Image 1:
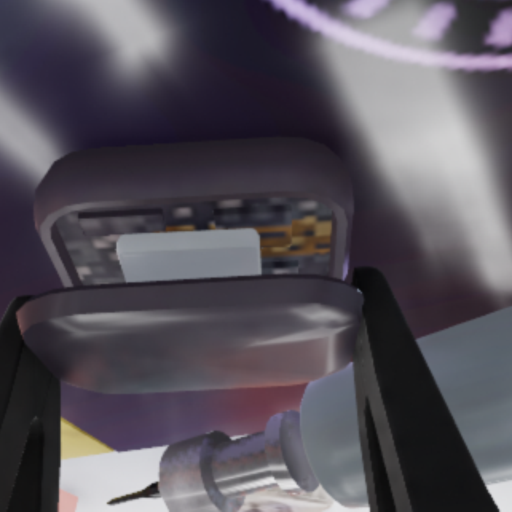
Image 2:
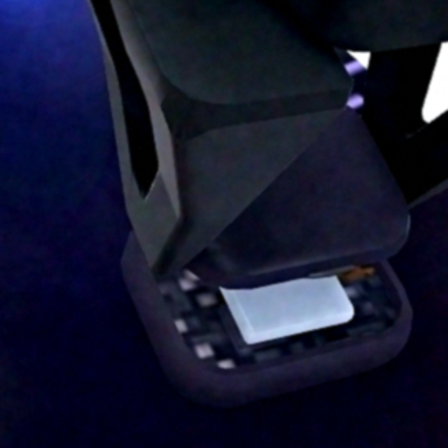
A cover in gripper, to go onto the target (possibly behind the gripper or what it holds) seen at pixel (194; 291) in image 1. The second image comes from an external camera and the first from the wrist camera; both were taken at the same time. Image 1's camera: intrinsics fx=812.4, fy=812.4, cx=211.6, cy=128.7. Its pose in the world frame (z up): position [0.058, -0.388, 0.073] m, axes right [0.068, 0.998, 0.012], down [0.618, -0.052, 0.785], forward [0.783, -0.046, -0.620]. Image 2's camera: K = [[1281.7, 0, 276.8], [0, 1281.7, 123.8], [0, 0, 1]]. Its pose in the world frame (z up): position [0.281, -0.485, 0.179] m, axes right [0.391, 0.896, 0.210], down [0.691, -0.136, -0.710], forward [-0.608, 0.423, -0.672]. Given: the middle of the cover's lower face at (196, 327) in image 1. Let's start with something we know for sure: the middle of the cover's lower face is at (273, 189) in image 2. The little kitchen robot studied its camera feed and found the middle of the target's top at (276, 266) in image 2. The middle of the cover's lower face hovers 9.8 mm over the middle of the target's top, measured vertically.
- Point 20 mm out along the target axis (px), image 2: (302, 186)
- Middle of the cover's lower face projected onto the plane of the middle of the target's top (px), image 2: (261, 227)
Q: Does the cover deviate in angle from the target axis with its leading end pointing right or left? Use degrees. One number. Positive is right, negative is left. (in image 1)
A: -1.2
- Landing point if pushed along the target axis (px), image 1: (196, 262)
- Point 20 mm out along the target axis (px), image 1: (194, 427)
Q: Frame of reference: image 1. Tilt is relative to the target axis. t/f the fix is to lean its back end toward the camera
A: true
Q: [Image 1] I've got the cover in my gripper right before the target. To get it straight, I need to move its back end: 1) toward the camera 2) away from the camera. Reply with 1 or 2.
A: 1
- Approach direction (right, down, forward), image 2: [-0.21, 0.71, 0.67]
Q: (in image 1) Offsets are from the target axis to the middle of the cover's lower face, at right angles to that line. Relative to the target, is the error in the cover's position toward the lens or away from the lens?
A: Toward the lens
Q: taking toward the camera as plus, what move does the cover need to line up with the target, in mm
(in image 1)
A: -8.7 mm
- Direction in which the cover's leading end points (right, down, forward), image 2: [-0.26, 0.63, 0.73]
